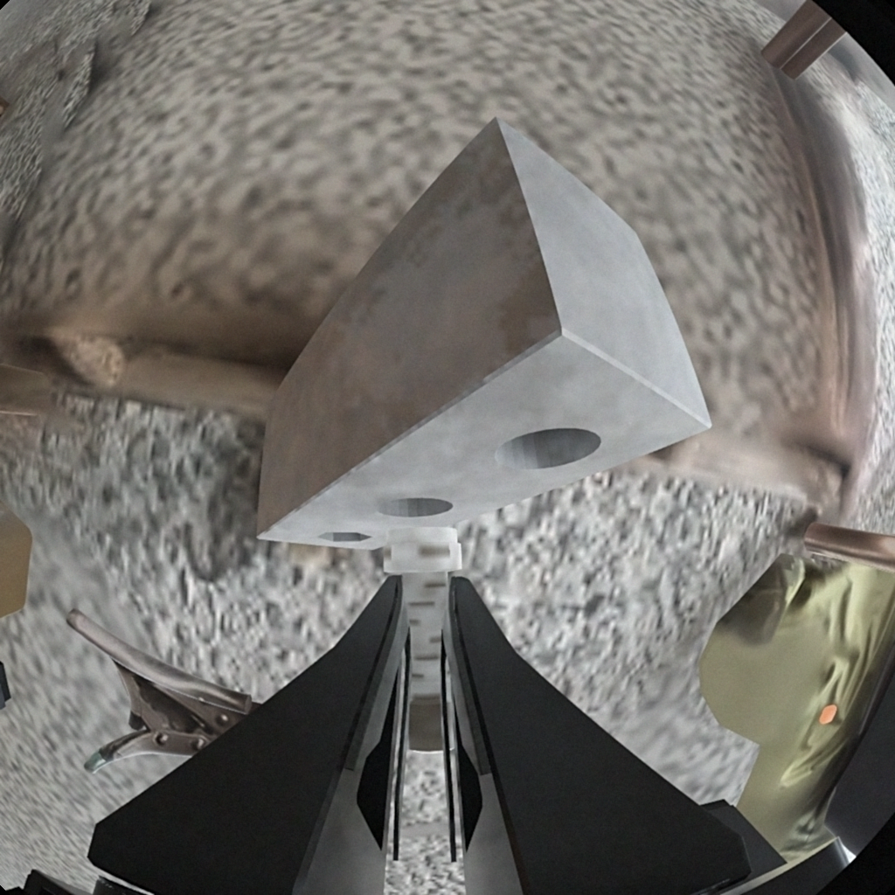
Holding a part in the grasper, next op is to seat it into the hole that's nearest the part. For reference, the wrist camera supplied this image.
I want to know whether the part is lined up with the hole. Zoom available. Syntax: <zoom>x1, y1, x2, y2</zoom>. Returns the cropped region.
<zoom>190, 460, 590, 860</zoom>
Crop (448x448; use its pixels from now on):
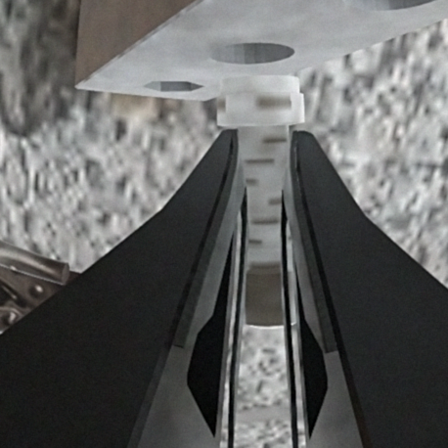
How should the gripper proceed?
Swing the part's back end 4 deg to the near side, pivoting on its leading end. Move the part 1.5 mm left and 6.7 mm to the far side. Then push it straight in.
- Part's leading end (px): [259, 78]
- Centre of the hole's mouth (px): [251, 54]
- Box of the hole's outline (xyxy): [208, 42, 295, 64]
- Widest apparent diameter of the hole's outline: 87 px
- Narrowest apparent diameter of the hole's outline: 22 px
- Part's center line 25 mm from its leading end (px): [264, 193]
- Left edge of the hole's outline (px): [208, 55]
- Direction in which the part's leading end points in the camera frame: [-0.05, -0.95, 0.31]
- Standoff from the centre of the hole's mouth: 7.1 mm
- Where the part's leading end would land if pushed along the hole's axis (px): [257, 46]
